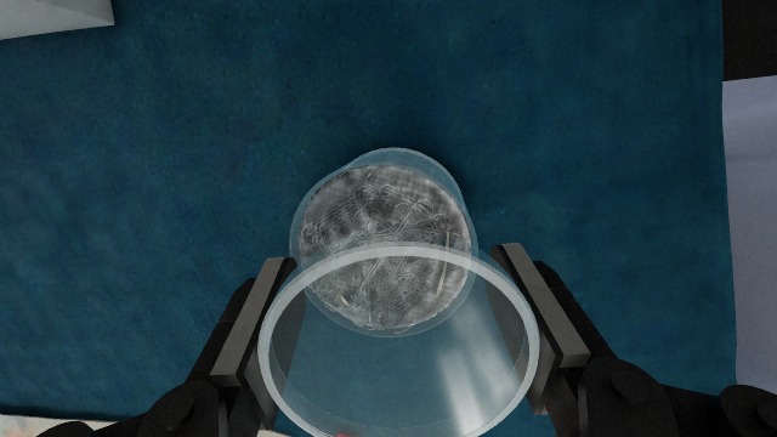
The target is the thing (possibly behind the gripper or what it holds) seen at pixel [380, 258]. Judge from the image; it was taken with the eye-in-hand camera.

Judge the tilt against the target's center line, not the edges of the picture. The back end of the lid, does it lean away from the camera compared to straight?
Yes

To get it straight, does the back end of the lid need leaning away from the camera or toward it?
Toward the camera

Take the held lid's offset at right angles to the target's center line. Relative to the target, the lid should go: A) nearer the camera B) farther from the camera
A

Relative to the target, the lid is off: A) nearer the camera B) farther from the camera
B

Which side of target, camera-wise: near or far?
Far.

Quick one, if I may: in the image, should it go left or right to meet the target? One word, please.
left

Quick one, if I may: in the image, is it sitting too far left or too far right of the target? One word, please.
right

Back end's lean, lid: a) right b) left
a

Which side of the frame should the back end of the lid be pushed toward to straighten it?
Left
